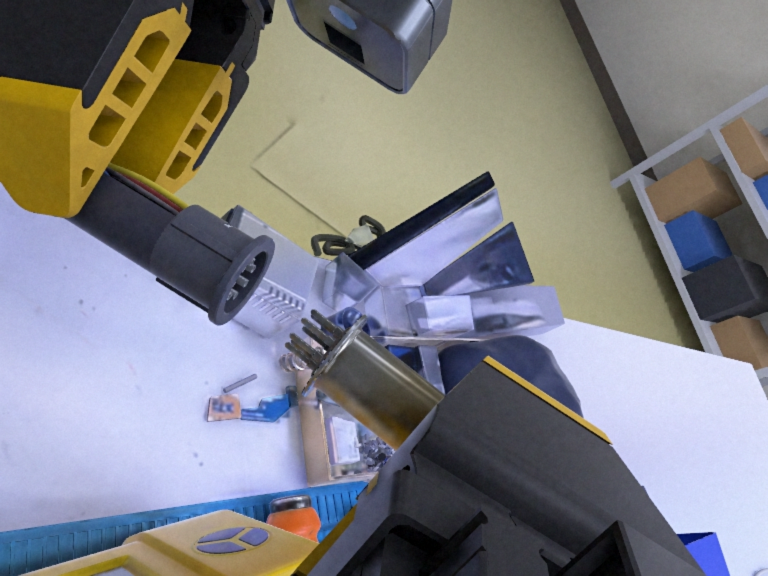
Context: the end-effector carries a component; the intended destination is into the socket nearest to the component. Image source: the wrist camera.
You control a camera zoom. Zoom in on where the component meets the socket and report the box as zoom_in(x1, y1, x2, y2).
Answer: zoom_in(190, 180, 490, 480)
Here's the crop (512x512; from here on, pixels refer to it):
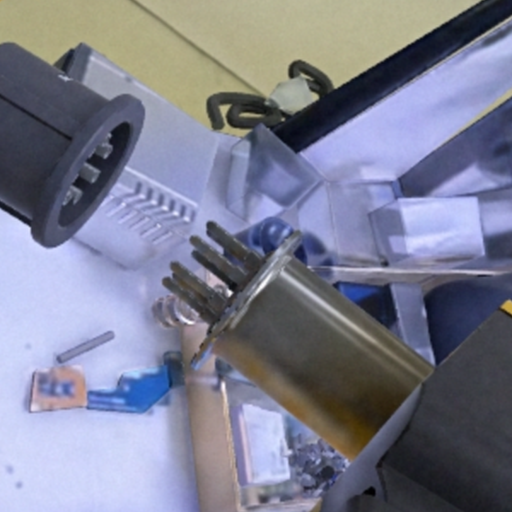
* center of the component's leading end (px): [186, 250]
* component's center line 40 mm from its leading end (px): [374, 398]
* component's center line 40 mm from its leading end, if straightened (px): [388, 376]
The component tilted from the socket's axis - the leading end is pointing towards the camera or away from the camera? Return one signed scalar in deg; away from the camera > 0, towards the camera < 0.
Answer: 1
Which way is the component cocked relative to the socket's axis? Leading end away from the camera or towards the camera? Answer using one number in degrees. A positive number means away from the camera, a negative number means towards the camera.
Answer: 1
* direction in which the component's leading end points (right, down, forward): [-0.79, -0.61, 0.07]
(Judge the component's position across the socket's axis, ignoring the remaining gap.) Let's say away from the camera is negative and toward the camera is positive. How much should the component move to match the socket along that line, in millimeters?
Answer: -2 mm
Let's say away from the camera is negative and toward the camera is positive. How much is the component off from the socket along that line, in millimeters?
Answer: +2 mm
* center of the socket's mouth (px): [96, 175]
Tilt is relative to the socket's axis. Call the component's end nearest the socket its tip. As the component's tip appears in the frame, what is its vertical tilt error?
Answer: Tip tilted up
